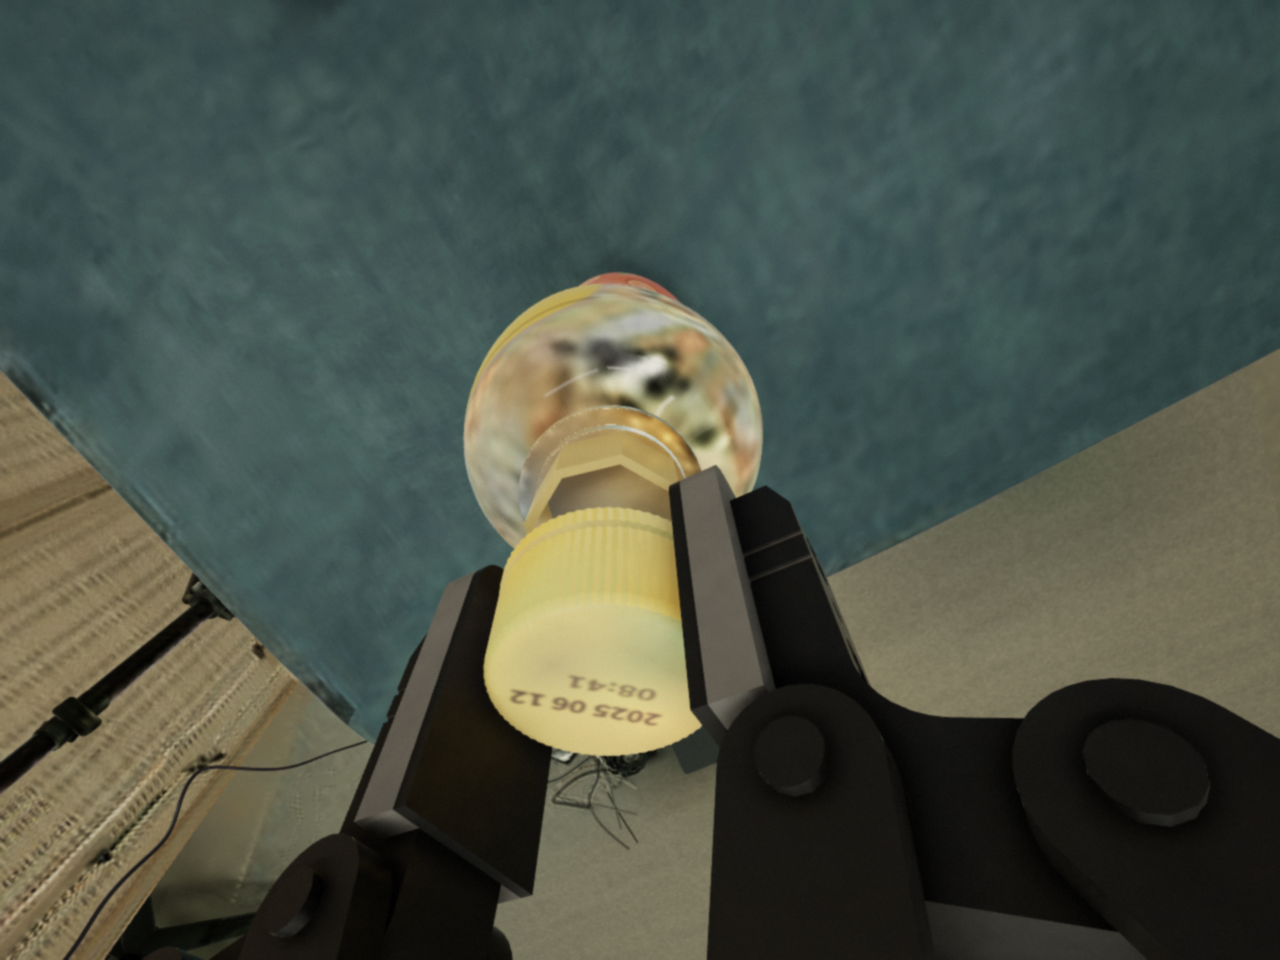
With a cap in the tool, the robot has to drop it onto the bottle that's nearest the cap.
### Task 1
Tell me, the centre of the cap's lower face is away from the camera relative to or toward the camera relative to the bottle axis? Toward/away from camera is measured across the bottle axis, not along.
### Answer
away
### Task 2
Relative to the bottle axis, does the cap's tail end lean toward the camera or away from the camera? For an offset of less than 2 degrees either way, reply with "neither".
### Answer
away
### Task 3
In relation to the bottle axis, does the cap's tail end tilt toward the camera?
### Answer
no
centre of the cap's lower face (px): x=610, y=591
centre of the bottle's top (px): x=609, y=535
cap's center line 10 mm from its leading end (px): x=608, y=646
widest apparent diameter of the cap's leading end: 215 px
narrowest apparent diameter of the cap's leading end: 155 px
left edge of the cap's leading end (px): x=502, y=587
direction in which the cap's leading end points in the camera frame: [-0.01, -0.56, 0.83]
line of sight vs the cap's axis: 45 degrees
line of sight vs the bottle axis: 25 degrees
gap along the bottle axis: 5.8 mm
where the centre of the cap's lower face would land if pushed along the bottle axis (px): x=611, y=571
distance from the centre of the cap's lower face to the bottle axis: 6.2 mm
